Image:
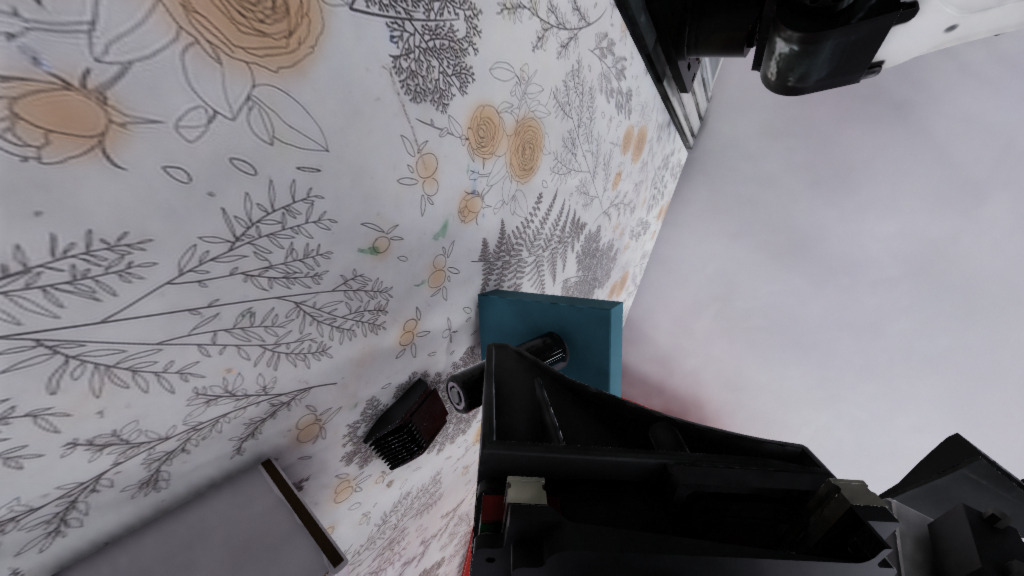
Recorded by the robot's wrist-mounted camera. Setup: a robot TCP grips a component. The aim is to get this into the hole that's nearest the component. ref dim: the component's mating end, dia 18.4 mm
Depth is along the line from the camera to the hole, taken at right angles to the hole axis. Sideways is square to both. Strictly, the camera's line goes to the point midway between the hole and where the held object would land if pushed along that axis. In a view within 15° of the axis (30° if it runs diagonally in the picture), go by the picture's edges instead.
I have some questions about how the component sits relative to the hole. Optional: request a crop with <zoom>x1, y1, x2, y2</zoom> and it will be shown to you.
<zoom>440, 240, 620, 420</zoom>
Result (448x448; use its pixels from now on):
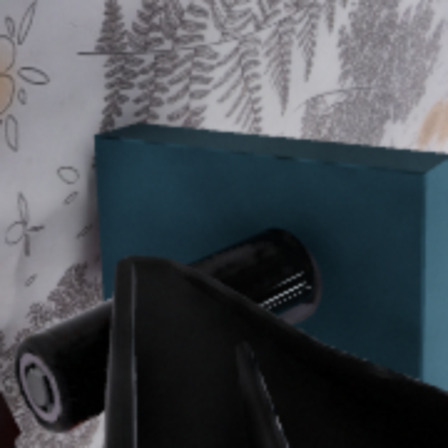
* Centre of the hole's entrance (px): [277, 277]
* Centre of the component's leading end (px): [286, 264]
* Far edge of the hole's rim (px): [248, 296]
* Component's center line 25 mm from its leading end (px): [206, 303]
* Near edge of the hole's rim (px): [308, 257]
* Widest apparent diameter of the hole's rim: 89 px
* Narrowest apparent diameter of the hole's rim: 70 px
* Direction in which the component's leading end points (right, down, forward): [0.75, -0.22, 0.63]
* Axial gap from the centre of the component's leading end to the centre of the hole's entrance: 3.9 mm
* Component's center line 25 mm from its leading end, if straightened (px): [228, 301]
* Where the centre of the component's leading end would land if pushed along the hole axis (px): [294, 259]

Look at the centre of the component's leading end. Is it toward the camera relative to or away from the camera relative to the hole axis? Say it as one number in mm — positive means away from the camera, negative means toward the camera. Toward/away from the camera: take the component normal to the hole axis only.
-6.7

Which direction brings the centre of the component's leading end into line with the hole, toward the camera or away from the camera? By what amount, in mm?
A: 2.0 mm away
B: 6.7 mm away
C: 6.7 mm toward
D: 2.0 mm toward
B

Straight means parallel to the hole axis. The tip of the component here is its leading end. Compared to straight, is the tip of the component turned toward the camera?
Yes

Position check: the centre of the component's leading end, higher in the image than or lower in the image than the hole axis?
Higher

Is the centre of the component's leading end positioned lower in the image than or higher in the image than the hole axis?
Higher
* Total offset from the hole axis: 6.8 mm
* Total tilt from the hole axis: 14 degrees
